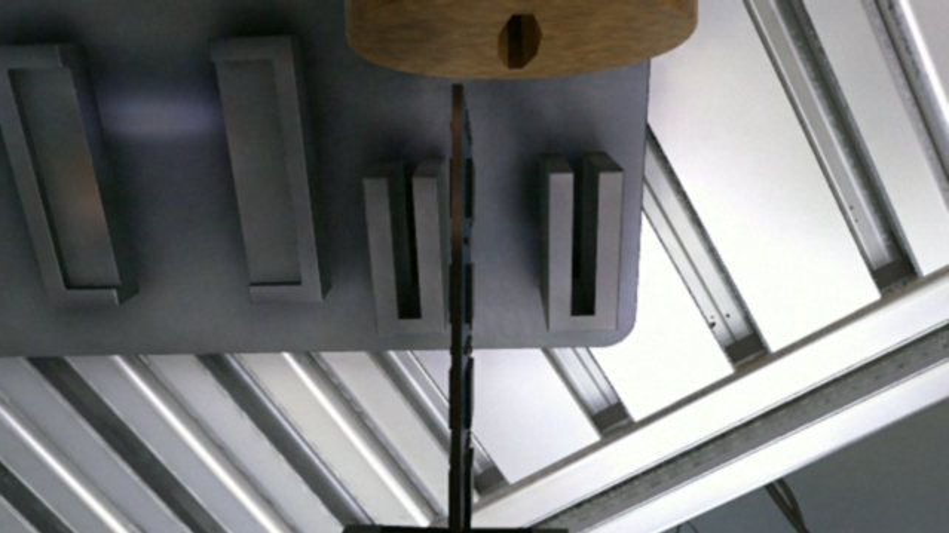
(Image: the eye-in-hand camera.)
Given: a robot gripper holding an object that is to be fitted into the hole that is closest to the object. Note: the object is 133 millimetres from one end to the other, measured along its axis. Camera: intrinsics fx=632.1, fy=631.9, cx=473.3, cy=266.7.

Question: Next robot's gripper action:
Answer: Tilt the object's rear end 4° away from the camera, pivoting on its leading end. Shift the object 8.6 mm right and 6.5 mm away from the camera. Then guide it straight in.
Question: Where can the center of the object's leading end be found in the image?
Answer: (463, 110)
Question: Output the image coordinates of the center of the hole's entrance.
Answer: (518, 46)
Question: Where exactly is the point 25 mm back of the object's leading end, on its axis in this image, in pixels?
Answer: (462, 277)
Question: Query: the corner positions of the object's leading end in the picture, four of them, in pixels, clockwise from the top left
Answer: (452, 83), (462, 83), (471, 129), (464, 129)
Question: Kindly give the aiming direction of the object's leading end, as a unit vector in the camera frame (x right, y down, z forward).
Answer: [0.01, -1.00, -0.03]
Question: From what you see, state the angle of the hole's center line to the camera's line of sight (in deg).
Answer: 76
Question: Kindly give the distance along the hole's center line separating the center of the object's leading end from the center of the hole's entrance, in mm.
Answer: 10.7
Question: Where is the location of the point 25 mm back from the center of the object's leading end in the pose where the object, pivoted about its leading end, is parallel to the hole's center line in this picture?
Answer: (467, 276)
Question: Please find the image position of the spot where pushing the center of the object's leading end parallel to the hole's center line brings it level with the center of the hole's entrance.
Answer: (461, 36)
